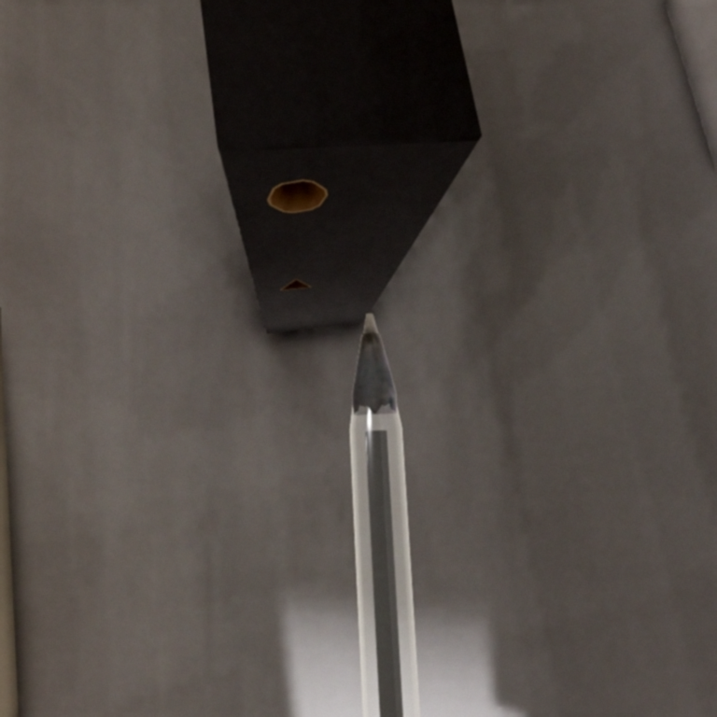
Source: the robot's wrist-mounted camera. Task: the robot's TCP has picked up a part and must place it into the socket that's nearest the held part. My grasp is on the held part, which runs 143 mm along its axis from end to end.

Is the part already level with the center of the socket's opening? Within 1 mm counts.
No
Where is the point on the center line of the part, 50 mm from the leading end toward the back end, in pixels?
(389,672)
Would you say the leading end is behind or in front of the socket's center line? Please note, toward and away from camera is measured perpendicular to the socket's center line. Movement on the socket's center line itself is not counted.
In front
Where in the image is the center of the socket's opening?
(297,197)
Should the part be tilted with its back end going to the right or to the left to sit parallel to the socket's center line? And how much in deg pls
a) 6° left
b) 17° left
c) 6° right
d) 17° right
c
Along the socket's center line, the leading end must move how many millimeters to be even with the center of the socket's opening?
22.5 mm
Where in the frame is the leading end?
(369,314)
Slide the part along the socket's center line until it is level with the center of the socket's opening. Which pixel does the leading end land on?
(346,178)
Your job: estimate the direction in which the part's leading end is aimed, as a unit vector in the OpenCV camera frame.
[-0.05, -0.99, 0.13]
